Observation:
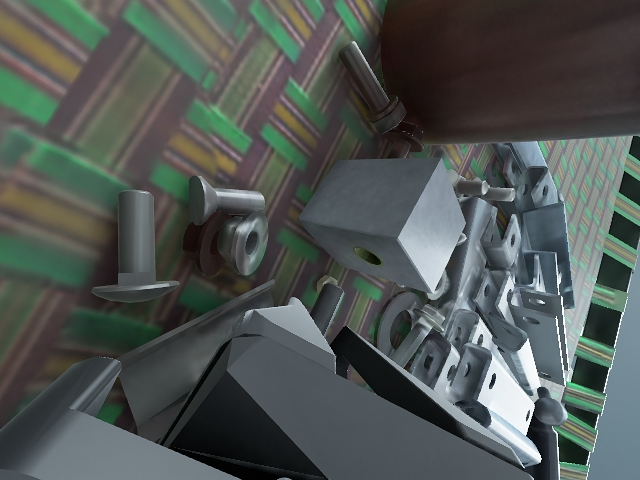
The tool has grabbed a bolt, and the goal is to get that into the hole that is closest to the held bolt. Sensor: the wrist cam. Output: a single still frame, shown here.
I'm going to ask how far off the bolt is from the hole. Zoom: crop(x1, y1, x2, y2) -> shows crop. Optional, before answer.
crop(240, 210, 390, 360)
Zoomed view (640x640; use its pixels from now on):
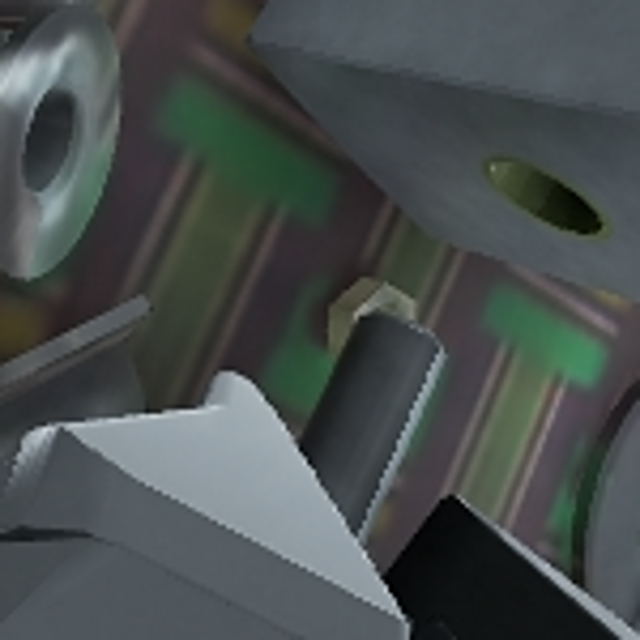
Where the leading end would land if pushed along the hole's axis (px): (500, 166)
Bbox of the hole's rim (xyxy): [491, 162, 602, 234]
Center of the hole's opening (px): (545, 199)
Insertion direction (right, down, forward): [0.51, -0.80, 0.30]
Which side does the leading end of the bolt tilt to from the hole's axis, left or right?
Left
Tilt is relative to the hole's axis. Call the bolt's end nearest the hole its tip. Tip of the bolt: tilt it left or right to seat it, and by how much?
Right by 6°
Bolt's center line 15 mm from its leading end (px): (346, 459)
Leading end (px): (405, 328)
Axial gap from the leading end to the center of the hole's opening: 21 mm
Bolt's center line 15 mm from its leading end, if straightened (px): (332, 453)
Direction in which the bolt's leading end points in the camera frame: [0.42, -0.82, 0.39]
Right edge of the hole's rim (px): (601, 230)
